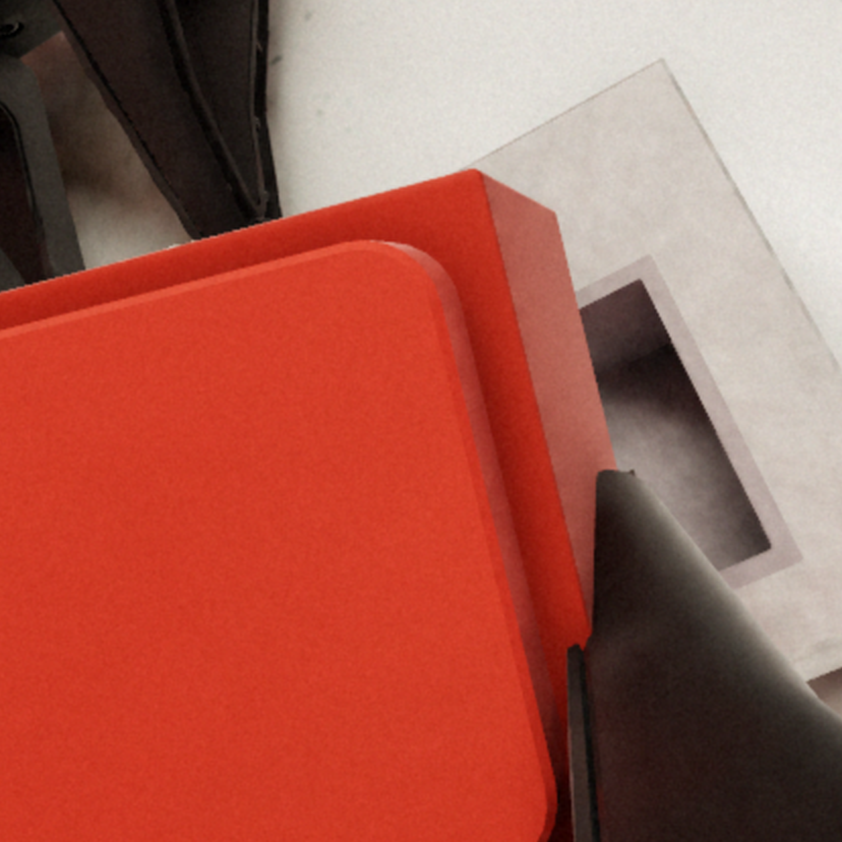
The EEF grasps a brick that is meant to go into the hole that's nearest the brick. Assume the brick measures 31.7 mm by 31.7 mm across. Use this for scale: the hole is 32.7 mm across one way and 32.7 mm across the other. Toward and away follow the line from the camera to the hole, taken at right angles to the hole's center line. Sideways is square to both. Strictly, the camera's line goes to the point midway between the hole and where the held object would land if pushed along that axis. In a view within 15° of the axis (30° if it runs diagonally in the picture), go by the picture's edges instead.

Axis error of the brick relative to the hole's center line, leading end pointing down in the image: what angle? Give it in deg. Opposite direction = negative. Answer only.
-13
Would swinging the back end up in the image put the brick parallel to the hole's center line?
yes
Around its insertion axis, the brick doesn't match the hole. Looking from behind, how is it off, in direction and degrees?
Clockwise by 13°
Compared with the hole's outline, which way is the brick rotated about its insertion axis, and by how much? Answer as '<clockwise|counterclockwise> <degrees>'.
clockwise 13
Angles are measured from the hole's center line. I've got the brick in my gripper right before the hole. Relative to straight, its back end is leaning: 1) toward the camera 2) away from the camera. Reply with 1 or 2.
1
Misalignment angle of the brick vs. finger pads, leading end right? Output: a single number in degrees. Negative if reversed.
0
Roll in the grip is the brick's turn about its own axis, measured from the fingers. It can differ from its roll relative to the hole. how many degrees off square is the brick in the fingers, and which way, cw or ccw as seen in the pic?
13° cw
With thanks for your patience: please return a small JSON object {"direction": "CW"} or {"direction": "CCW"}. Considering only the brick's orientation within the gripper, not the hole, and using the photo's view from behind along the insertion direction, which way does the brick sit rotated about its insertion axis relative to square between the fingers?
{"direction": "CW"}
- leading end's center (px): (412, 443)
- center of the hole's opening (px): (565, 467)
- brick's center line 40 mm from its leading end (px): (222, 582)
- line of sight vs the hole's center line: 21°
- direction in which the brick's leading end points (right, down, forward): [0.20, -0.01, 0.98]
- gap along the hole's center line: 34.0 mm
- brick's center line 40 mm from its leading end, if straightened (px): (80, 266)
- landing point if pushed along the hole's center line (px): (546, 513)
